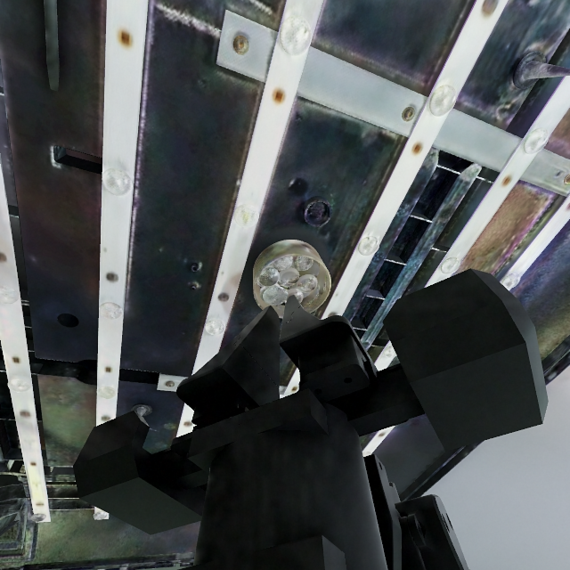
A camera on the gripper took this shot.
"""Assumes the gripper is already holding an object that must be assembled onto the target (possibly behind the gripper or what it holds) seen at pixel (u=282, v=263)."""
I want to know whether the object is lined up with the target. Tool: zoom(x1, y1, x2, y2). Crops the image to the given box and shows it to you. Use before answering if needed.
zoom(220, 220, 320, 320)
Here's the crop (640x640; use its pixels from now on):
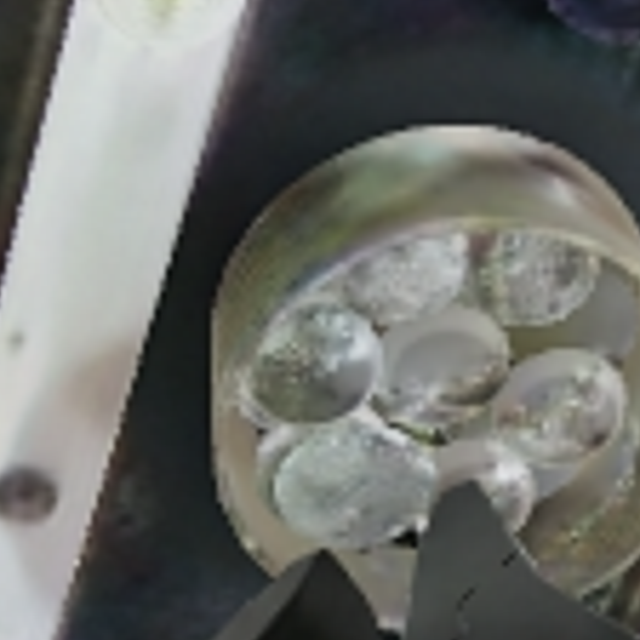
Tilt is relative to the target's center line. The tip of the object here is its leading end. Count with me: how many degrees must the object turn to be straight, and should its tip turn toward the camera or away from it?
11 degrees, away from the camera.
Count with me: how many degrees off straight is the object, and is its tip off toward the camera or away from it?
11 degrees, toward the camera.
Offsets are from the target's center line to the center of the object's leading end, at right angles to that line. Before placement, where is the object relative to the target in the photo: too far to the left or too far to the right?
It's too far to the left.
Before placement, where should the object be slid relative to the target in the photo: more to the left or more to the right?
It should be slid more to the right.
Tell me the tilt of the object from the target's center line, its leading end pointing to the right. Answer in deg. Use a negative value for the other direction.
+3
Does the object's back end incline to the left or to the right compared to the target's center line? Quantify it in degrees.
left, 3°
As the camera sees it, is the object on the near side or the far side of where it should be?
the far side
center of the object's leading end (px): x=354, y=479
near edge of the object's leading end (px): x=339, y=425
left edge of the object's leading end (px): x=274, y=495
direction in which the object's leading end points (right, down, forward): [-0.13, -0.72, 0.68]
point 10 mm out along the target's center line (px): x=414, y=326
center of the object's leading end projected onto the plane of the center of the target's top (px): x=323, y=325
